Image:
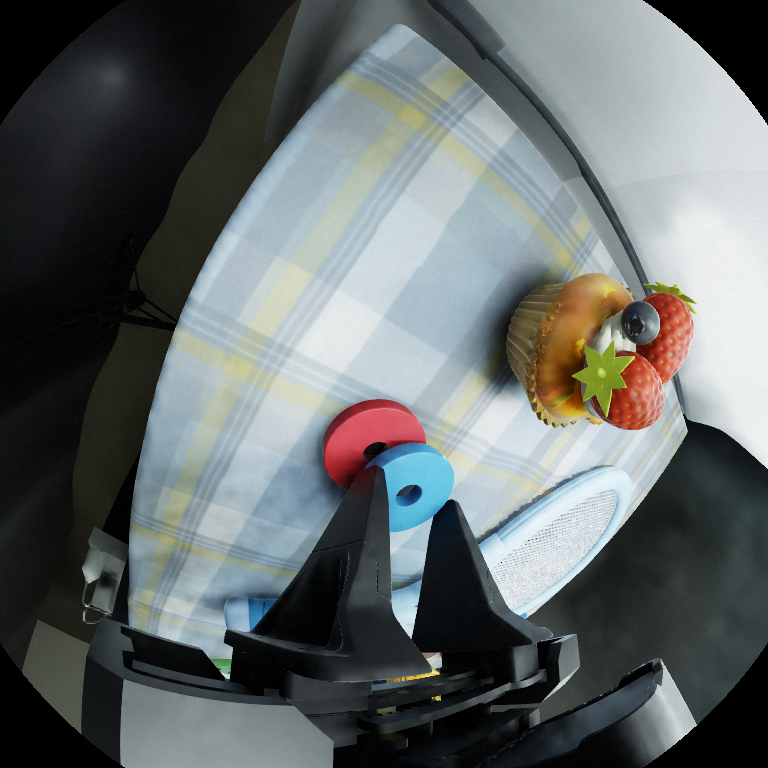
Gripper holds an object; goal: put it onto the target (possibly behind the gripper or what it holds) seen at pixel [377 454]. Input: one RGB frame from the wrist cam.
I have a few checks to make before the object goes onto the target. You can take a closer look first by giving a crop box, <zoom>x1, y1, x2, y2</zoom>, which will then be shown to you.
<zoom>280, 340, 530, 590</zoom>
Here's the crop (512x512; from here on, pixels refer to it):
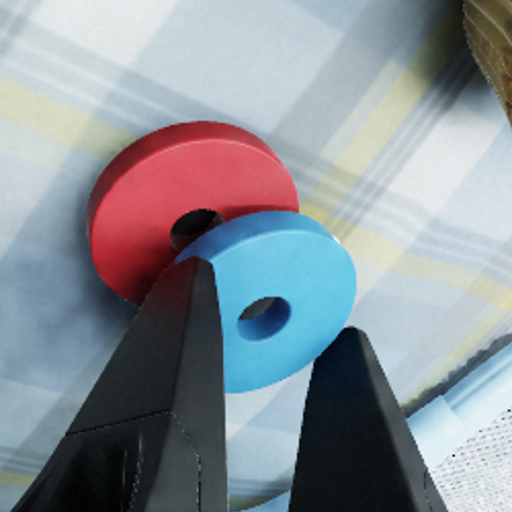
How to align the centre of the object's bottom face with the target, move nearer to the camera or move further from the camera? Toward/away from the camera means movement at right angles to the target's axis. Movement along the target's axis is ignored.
Nearer
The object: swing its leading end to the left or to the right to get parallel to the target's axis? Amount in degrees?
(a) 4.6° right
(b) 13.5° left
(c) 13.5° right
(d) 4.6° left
a
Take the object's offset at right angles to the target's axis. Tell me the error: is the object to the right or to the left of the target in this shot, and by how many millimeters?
To the right, 4.1 millimeters
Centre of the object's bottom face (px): x=249, y=297
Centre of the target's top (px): x=198, y=234
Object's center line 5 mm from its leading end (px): x=258, y=311
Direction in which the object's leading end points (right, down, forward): [-0.34, -0.36, 0.87]
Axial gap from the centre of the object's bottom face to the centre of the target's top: 5.0 mm
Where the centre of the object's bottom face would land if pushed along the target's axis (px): x=242, y=282
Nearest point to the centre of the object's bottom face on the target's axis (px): x=205, y=249
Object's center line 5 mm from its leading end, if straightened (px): x=257, y=312
